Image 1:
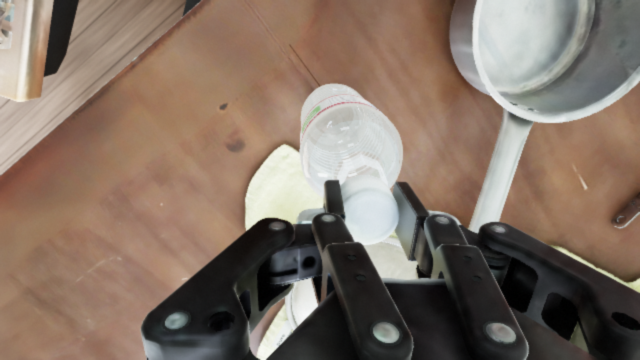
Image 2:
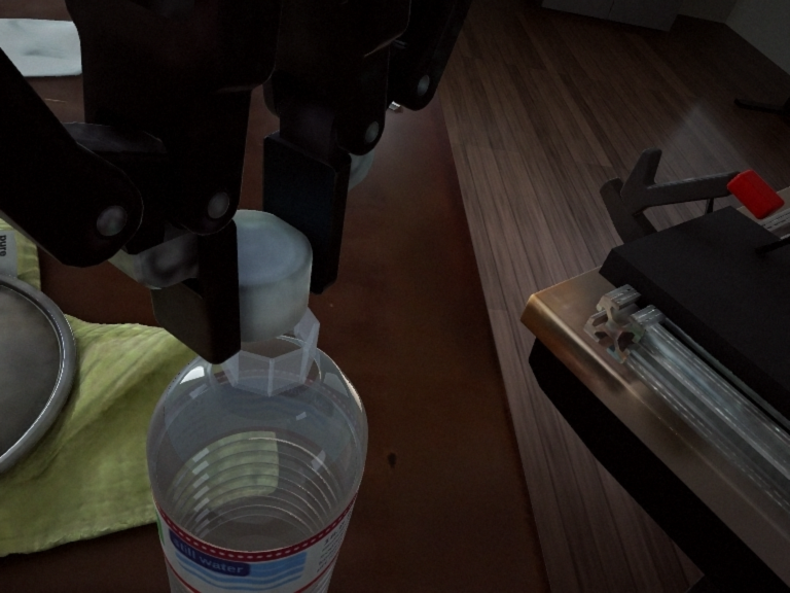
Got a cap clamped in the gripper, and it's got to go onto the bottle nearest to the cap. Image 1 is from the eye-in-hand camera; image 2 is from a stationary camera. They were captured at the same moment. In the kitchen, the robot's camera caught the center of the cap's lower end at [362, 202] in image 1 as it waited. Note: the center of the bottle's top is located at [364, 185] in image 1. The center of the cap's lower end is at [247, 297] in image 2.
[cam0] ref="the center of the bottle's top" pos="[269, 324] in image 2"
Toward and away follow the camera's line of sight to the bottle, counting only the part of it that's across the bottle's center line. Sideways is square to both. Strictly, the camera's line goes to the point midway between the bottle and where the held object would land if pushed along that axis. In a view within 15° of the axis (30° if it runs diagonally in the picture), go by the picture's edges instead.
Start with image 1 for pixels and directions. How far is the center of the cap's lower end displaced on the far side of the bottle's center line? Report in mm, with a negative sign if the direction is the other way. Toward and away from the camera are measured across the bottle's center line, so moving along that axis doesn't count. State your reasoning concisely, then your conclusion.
Image 1: leading end at [362, 202], bottle at [364, 185]
Image 2: leading end at [247, 297], bottle at [269, 324]
Let g be the gap along the axis, d the offset away from image 1's camera, and s the offset to the right in image 1
s ≈ -4.1 mm
In image 1 it looks 7.7 mm out along the axis: 0.4 g + 0.91 d + 0.03 s = 7.7
In image 2 it looks 6.3 mm out along the axis: 0.68 g + 0.21 d - 0.7 s = 6.3
Solving: g = 2.8 mm, d = 7.4 mm
Answer: 7.4

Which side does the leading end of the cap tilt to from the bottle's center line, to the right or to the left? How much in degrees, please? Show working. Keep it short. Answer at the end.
Leading end at [362, 202]
10 mm back along its center line: [365, 211]
If it were straight, that would be at [365, 211]
The difference has a component of 0.1 px to the left
At about 2.12 px/mm, that's 0.1 / 2.12 = 0.0 mm
Its back end leans asin(0.0 / 10) = 0° that way
Answer: 0 degrees

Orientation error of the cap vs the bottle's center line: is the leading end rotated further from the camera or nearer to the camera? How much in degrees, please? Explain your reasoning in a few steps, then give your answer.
If it were straight, the cap would be seen about 26° from end-on
It's seen about 26° from end-on
Its back end leans 26 - 26 = 0°
Answer: 0 degrees

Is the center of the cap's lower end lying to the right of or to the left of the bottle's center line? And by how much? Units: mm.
Left, 4.1 mm
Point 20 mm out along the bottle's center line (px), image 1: [371, 201]
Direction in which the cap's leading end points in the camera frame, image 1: [-0.04, -0.36, 0.93]
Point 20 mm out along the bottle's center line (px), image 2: [273, 262]
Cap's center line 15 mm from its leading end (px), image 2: [248, 251]
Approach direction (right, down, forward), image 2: [-0.19, 0.72, 0.67]
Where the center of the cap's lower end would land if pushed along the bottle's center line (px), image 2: [246, 305]
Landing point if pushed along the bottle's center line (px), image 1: [361, 200]
